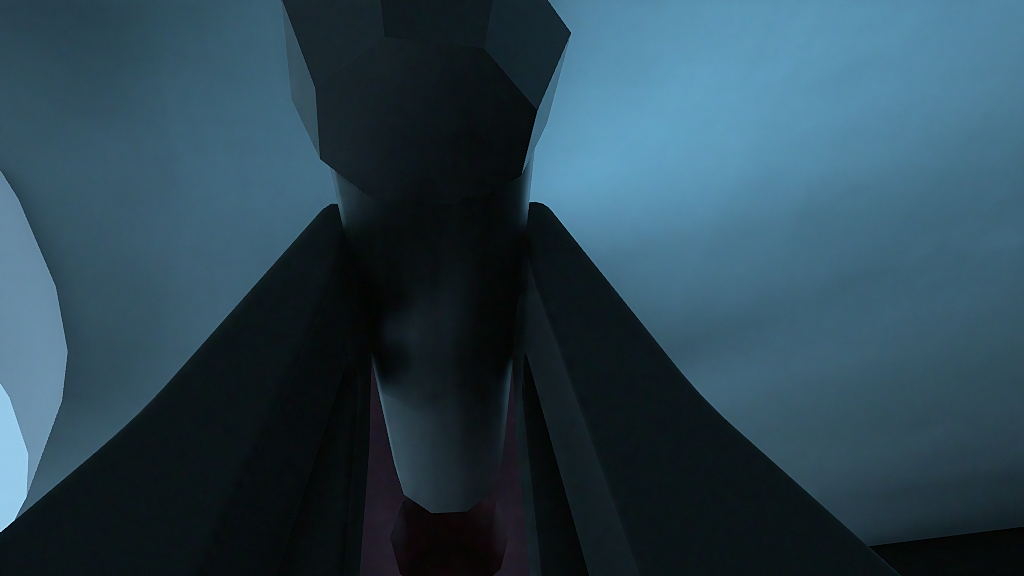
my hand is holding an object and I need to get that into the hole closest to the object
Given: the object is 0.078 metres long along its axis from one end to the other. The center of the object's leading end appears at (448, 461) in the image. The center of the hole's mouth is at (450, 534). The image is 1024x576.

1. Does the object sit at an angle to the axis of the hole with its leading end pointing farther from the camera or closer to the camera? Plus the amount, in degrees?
0 degrees
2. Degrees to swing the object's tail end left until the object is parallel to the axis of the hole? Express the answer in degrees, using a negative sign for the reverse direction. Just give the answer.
-1
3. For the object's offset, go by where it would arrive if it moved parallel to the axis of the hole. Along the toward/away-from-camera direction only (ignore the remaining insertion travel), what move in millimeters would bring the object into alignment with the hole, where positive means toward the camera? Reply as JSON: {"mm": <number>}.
{"mm": 3}
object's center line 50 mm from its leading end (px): (441, 240)
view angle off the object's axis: 23 degrees
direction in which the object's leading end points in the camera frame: [-0.06, 0.60, 0.80]
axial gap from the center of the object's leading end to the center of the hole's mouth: 24 mm
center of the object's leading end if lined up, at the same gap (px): (450, 482)
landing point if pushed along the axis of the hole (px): (448, 515)
